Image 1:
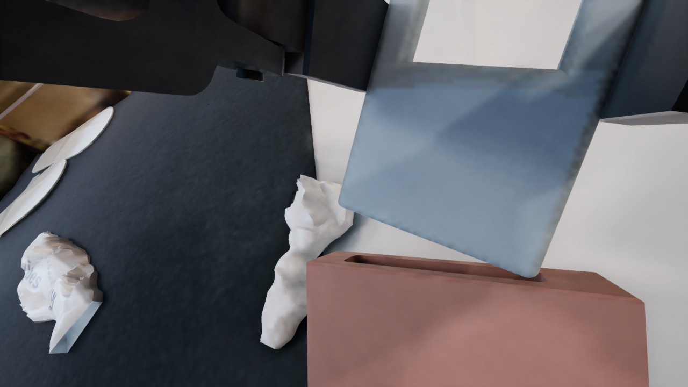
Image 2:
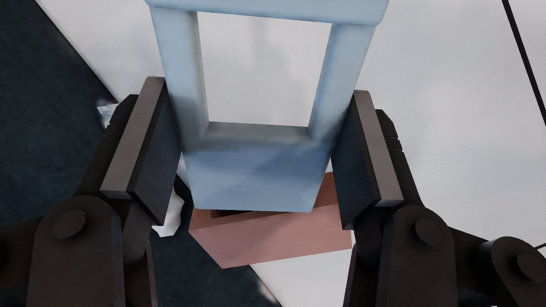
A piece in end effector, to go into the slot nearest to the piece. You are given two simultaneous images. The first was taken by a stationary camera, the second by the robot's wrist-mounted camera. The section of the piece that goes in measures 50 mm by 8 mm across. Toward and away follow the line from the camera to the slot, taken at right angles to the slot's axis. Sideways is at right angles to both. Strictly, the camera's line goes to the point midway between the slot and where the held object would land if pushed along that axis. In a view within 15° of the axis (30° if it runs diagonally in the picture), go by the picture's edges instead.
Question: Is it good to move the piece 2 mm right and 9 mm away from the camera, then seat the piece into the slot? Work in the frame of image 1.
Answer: Not yet. Swing the piece's back end 18° left and 5° away from the camera, pivoting on its leading end. Then make that move, and guide it straight in.
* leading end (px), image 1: [420, 235]
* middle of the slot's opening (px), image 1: [430, 265]
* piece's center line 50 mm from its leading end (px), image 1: [484, 33]
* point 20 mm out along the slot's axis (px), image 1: [428, 196]
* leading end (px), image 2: [254, 204]
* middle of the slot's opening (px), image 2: [261, 200]
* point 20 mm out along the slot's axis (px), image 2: [249, 173]
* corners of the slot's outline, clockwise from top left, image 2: [212, 201], [313, 181], [317, 199], [209, 219]
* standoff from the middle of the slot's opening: 10 mm
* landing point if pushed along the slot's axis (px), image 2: [260, 216]
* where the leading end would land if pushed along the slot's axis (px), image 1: [421, 273]
